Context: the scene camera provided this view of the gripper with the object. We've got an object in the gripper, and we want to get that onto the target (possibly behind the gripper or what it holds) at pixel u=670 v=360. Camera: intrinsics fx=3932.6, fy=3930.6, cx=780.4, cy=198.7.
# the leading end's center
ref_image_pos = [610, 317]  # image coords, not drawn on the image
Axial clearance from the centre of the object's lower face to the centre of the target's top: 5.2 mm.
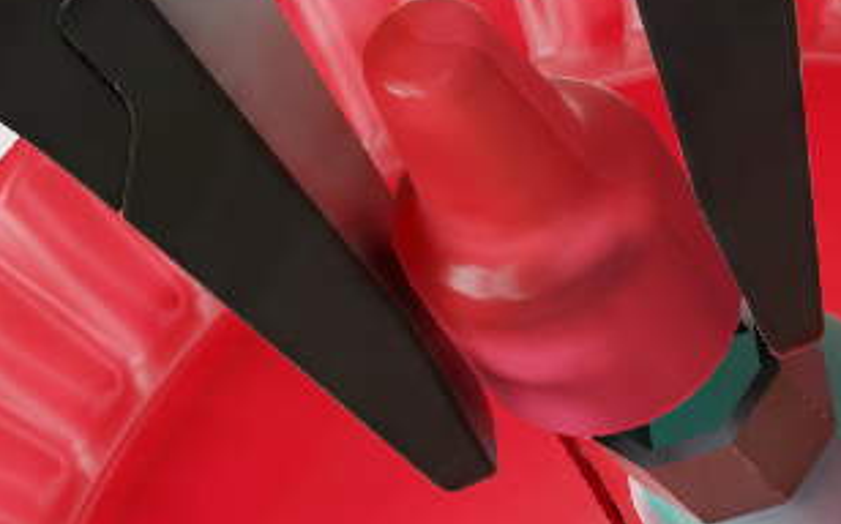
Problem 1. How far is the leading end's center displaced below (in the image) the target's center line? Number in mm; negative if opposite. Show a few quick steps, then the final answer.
Leading end at [610, 317], target at [670, 360]
Gap along the axis ≈ 5.2 mm
Pushed straight on, it lands at [636, 342]
Its miss has a component of 22.3 px up in the image
Scale that way ≈ 12.82 px/mm
Offset = 22.3 / 12.82 = 1.7 mm
So: -1.7
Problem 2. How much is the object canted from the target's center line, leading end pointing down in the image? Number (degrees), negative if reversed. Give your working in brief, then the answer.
Leading end at [610, 317]
30 mm back along its center line: [455, 67]
If it were straight, that would be at [442, 156]
The difference has a component of 92.9 px up in the image
At about 13.86 px/mm, that's 92.9 / 13.86 = 6.7 mm
Its tail end leans asin(6.7 / 30) = 13° that way, so its leading end points down in the image
So: 13
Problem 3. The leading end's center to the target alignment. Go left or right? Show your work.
Leading end at [610, 317], target at [670, 360]
Gap along the axis ≈ 5.2 mm
Pushed straight on, it lands at [636, 342]
Its miss has a component of 34.8 px left
Scale that way ≈ 12.96 px/mm
Offset = 34.8 / 12.96 = 2.7 mm
So: right
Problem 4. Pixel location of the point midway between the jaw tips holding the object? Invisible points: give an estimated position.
[648, 378]
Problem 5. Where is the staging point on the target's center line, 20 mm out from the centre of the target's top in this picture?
[566, 260]
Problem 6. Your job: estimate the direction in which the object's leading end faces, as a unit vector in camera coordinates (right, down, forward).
[0.31, 0.57, 0.76]
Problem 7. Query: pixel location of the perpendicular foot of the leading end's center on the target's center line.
[644, 335]
